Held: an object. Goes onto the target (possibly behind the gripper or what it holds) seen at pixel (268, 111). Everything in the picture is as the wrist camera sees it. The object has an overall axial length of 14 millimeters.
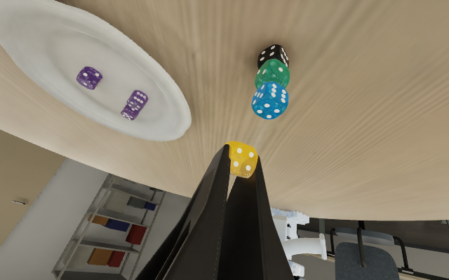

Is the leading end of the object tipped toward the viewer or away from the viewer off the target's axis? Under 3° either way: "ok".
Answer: toward
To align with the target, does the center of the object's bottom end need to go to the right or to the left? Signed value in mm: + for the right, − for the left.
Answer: +10.0
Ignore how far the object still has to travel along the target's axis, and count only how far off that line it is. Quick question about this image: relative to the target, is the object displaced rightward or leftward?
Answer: It's displaced leftward.
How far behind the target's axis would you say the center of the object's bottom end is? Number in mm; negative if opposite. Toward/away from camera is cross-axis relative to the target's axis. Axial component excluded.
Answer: +4.1
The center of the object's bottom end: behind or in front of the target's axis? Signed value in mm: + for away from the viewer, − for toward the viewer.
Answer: +4.1
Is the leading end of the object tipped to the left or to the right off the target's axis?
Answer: right
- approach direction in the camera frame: [0.23, -0.84, 0.48]
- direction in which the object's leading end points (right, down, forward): [0.26, -0.94, 0.23]
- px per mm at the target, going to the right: 2.0
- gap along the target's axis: 19.8 mm
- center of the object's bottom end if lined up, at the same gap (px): (263, 145)
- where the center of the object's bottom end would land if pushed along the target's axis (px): (247, 113)
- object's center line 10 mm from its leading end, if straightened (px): (236, 164)
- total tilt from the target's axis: 15°
